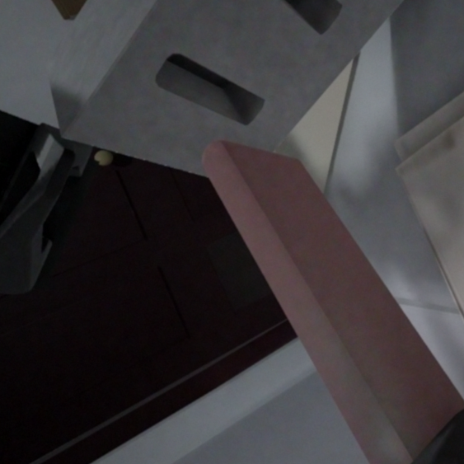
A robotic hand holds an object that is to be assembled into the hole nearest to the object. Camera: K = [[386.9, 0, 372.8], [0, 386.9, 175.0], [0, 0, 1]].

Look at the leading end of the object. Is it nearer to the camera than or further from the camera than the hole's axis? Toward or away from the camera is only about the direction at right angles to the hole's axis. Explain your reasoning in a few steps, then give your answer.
Leading end at x=250, y=154, hole at x=215, y=93
Gap along the axis ≈ 33.3 mm
Pushed straight in, it lands at x=206, y=81
Its miss has a component of 14.4 px nearer to the camera
Scale that way ≈ 2.93 px/mm
Offset = 14.4 / 2.93 = 4.9 mm
=> Nearer
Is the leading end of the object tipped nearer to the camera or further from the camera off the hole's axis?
Nearer
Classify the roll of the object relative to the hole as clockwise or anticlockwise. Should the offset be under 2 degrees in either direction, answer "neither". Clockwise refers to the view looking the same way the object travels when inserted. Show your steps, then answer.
Across its leading end, its midline runs from x=240, y=163 to x=259, y=145
Matched to the hole, that would run from x=241, y=163 to x=259, y=144
So it's rolled about 1° clockwise
=> neither
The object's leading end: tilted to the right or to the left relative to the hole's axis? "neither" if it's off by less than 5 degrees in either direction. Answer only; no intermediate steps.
neither
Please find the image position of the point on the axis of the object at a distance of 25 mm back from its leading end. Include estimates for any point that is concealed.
x=302, y=235
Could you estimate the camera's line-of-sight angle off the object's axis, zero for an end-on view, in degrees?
58
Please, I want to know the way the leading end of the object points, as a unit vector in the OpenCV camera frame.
[-0.58, -0.75, 0.33]
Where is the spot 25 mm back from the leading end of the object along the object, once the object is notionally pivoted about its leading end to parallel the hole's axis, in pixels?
x=295, y=228
